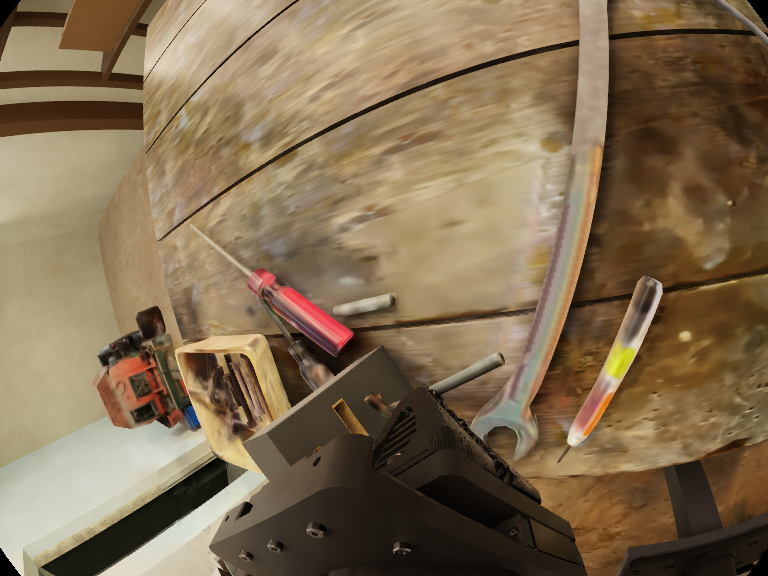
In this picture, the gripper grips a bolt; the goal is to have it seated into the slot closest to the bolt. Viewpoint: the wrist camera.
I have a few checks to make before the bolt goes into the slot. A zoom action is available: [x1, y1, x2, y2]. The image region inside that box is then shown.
[280, 290, 530, 540]
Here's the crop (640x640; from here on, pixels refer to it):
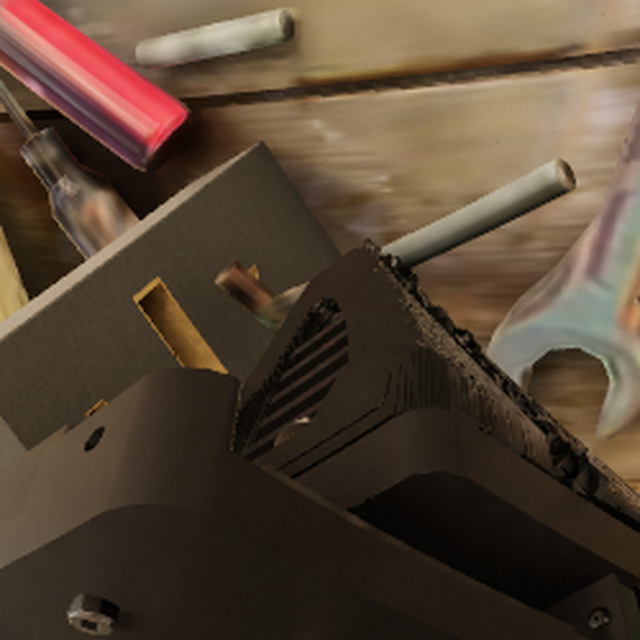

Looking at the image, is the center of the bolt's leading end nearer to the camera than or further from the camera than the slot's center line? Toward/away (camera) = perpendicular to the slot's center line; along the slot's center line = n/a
further

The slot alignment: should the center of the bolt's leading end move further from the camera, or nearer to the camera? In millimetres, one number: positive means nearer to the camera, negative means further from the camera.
7.3

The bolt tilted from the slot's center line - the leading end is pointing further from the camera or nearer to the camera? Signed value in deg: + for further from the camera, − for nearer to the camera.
7

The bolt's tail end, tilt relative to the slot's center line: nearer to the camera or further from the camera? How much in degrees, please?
7° nearer

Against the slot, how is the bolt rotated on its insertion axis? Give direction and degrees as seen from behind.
Anticlockwise 15°

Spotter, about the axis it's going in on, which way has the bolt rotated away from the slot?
Counterclockwise

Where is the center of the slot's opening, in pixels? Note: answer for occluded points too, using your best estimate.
x=187, y=344

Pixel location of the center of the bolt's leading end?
x=263, y=315

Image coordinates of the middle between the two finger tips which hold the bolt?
x=354, y=275

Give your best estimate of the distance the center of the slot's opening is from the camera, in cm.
19.2 cm

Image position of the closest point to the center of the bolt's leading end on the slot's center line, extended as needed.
x=241, y=323

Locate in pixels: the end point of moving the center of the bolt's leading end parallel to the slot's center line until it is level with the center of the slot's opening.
x=209, y=337

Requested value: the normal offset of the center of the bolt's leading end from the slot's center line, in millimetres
7.3
